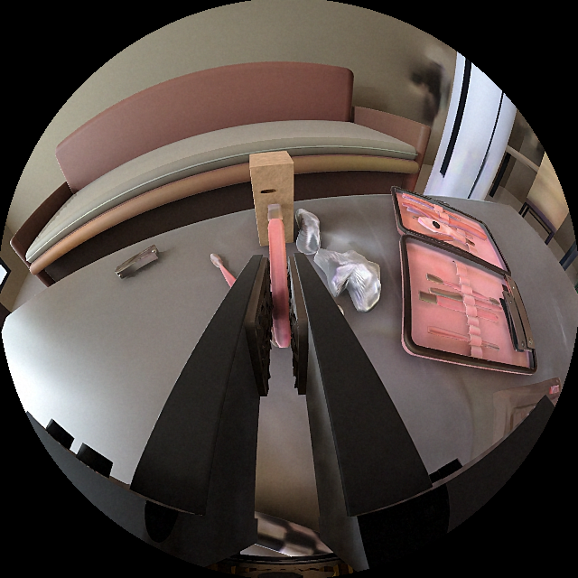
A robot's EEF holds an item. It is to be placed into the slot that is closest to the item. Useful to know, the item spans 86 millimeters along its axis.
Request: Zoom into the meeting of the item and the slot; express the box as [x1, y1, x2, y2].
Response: [230, 140, 330, 240]
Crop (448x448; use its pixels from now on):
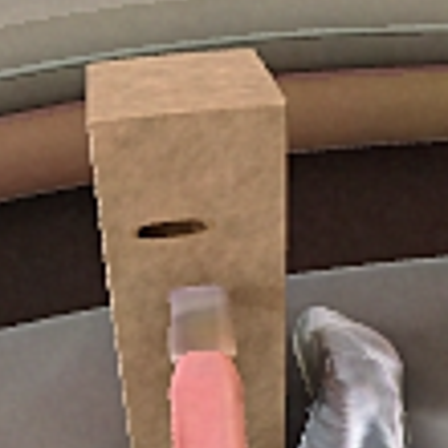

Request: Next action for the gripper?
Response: Swing the item's tail end 6° right and 8° towards the camera, pivoting on its leading end. Move the item 1.9 mm left and 9.3 mm towards the camera. Then push it straight in.

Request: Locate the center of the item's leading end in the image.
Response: [199, 289]

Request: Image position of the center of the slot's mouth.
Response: [172, 229]

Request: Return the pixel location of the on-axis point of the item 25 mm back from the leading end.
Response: [207, 415]

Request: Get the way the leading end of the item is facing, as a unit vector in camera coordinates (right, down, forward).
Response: [-0.08, -0.89, 0.45]

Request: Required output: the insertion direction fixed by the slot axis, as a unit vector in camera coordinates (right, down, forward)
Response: [-0.16, -0.80, 0.58]

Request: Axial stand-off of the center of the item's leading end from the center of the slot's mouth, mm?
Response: 2.6 mm

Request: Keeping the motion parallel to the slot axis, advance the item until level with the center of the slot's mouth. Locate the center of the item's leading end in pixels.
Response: [197, 281]
